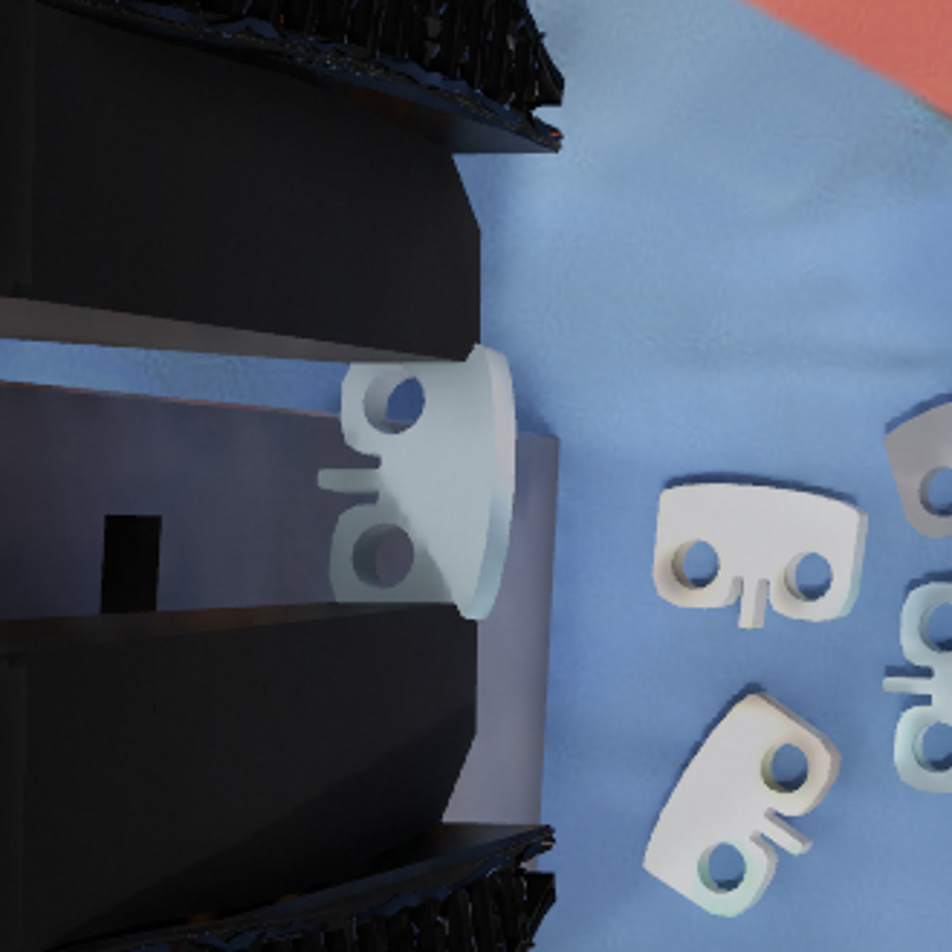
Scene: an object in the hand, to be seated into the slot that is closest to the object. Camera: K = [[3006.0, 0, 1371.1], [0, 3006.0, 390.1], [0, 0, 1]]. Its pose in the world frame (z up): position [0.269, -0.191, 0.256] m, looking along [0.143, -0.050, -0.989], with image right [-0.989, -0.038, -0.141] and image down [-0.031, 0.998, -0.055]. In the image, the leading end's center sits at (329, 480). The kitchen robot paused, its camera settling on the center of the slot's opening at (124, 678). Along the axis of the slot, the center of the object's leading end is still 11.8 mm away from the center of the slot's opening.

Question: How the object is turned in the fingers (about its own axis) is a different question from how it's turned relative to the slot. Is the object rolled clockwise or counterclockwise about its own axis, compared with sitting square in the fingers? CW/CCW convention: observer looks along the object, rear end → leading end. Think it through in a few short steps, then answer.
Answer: Across its leading end, its midline runs from (321, 584) to (337, 378)
Square in the fingers, that would run from (327, 584) to (331, 377)
So it's rolled about 7° clockwise
So: clockwise

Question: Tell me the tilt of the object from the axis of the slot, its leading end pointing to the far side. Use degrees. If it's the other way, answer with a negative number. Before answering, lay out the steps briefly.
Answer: Leading end at (329, 480)
10 mm back along its center line: (471, 481)
If it were straight, that would be at (472, 486)
The difference has a component of 1.3 px to the near side
At about 6.65 px/mm, that's 1.3 / 6.65 = 0.2 mm
Its rear end leans asin(0.2 / 10) = 1° that way, so its leading end points to the far side
So: +1

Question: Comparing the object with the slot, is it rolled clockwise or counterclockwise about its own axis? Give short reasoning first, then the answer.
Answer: Across its leading end, its midline runs from (321, 584) to (337, 378)
Matched to the slot, that would run from (326, 584) to (332, 377)
So it's rolled about 6° clockwise
So: clockwise

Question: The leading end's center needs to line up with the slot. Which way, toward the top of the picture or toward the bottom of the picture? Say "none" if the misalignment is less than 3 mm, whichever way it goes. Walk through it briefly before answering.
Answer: Leading end at (329, 480), slot at (124, 678)
Gap along the axis ≈ 11.8 mm
Pushed straight in, it lands at (164, 474)
Its miss has a component of 205.3 px toward the top of the picture
Scale that way ≈ 15.13 px/mm
Offset = 205.3 / 15.13 = 13.6 mm
So: down

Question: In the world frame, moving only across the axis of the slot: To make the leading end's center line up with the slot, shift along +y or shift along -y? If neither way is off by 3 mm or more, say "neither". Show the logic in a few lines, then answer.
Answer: Move toward the bottom of the picture ≈ 13.6 mm, along [0.00, 1.00, 0.03]
Move to the far side ≈ -3.0 mm, along [0.00, 0.03, -1.00]
y: 13.6 × 1.0 + -3.0 × 0.03 = 13.5 mm
So: +y

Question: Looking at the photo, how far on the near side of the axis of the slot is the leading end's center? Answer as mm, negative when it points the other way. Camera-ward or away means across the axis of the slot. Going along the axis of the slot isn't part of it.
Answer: -3.0

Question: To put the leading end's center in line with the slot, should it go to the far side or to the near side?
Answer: near side

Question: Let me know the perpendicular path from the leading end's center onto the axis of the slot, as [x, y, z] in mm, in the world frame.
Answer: [0.0, 13.5, 3.4]

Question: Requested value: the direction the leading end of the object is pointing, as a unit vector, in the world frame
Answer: [1.00, 0.03, -0.02]

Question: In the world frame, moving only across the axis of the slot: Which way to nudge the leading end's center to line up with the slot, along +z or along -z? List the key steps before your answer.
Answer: Move toward the bottom of the picture ≈ 13.6 mm, along [0.00, 1.00, 0.03]
Move to the far side ≈ -3.0 mm, along [0.00, 0.03, -1.00]
z: 13.6 × 0.03 + -3.0 × -1.0 = 3.4 mm
So: +z

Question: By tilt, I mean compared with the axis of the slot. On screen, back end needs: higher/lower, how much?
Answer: Lower, 2°

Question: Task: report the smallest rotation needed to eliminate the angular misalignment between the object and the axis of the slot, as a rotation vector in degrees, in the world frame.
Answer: [0, -1, -2]
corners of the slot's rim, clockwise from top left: (105, 514), (161, 516), (142, 837), (85, 847)
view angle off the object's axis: 62 degrees
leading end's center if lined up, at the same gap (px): (293, 686)
